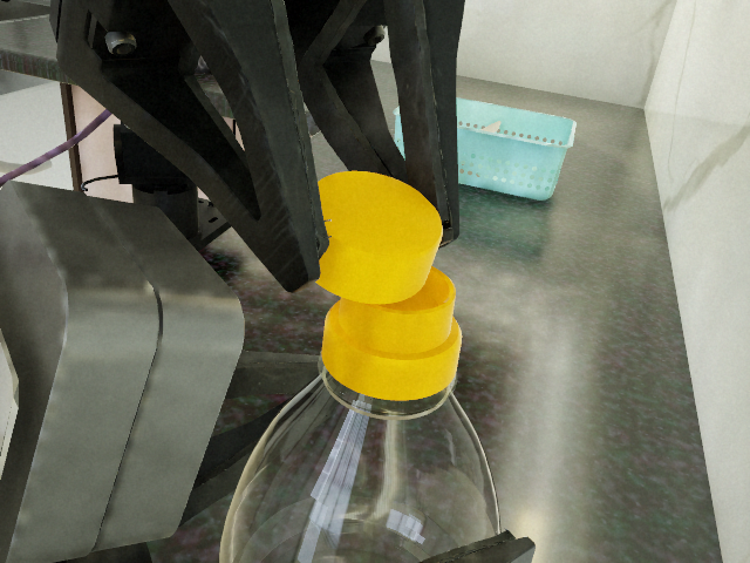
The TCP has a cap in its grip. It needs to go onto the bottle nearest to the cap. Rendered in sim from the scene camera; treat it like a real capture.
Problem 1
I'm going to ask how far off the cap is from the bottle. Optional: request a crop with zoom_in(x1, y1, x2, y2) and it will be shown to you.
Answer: zoom_in(140, 90, 450, 400)
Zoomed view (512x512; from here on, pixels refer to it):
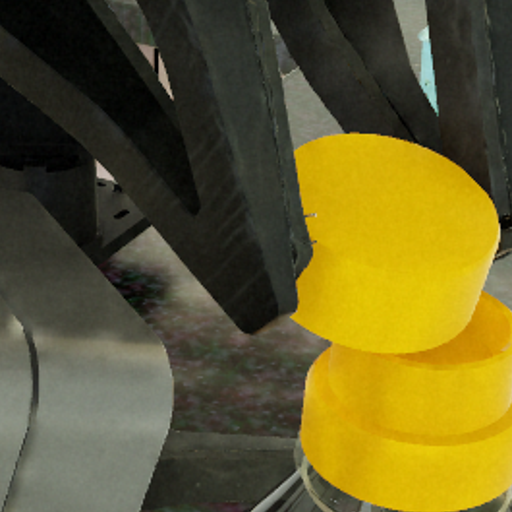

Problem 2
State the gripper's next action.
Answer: Tilt the cap's top 8 deg left and 12 deg away from the camera, pivoting on its leading end. Move the cap 8.7 mm right and 0.7 mm away from the camera. Then slide it straight on.

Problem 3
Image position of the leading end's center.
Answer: (367, 275)

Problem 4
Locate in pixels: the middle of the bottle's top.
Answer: (429, 317)

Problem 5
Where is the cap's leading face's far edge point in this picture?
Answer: (381, 210)

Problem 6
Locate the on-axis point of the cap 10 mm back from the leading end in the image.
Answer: (385, 214)

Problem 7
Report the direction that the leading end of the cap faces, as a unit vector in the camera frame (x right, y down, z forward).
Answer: [-0.24, 0.72, 0.65]

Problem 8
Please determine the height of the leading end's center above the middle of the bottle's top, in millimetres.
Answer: 5.4

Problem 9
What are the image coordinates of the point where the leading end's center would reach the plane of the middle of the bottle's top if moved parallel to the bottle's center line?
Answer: (363, 311)

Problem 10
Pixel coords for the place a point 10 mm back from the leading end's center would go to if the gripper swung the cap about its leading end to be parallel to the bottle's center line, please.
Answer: (375, 204)
